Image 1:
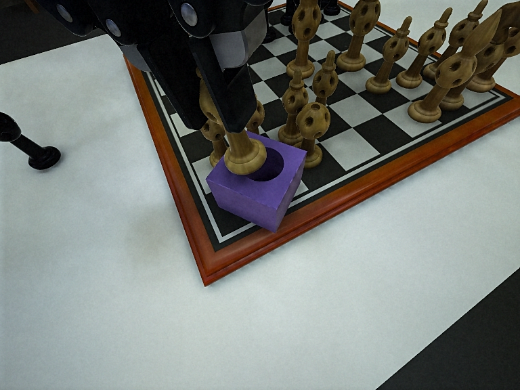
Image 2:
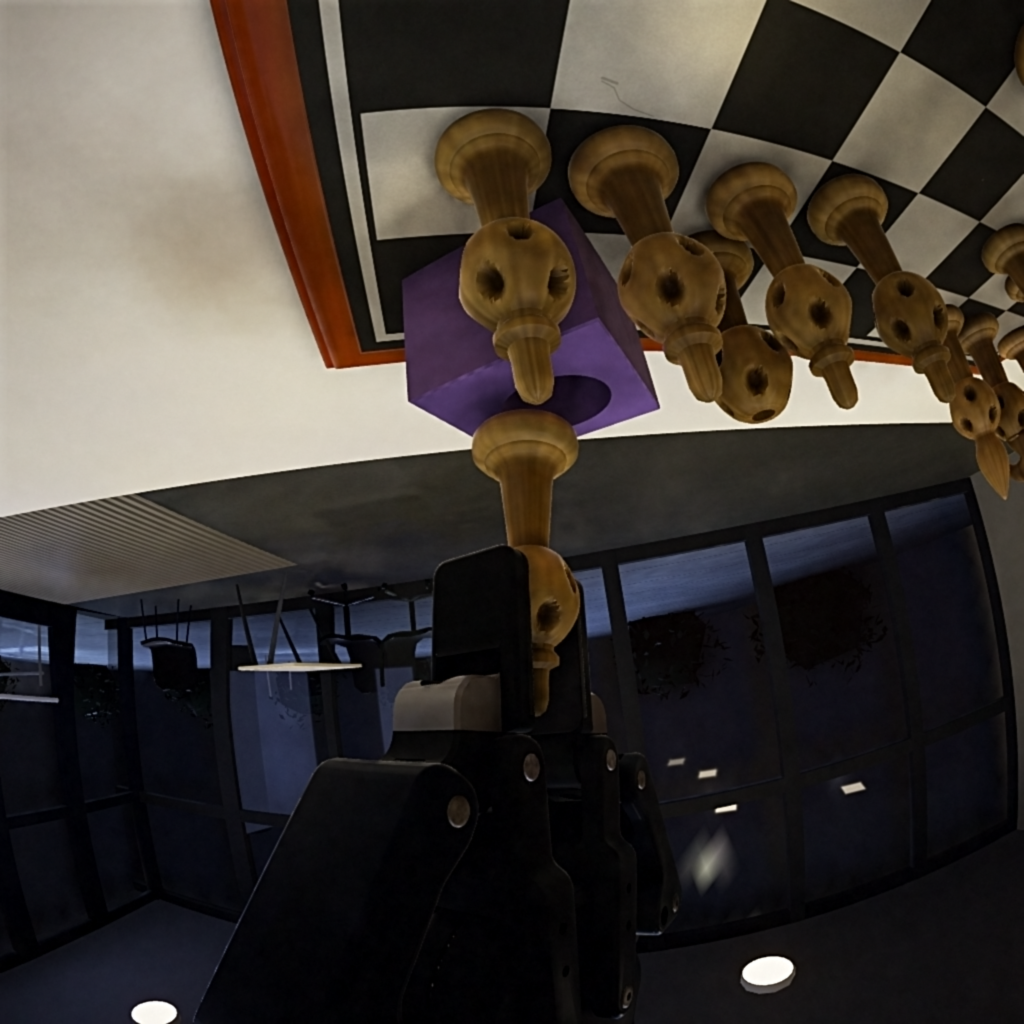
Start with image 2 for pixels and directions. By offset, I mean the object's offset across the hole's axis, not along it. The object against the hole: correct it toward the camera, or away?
away
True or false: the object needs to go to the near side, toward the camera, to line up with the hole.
False
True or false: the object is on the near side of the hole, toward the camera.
True
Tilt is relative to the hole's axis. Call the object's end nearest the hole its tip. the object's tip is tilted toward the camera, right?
no
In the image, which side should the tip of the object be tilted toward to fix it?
Left
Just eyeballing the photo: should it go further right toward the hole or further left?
It should go further right.
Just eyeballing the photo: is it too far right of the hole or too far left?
It's too far left.
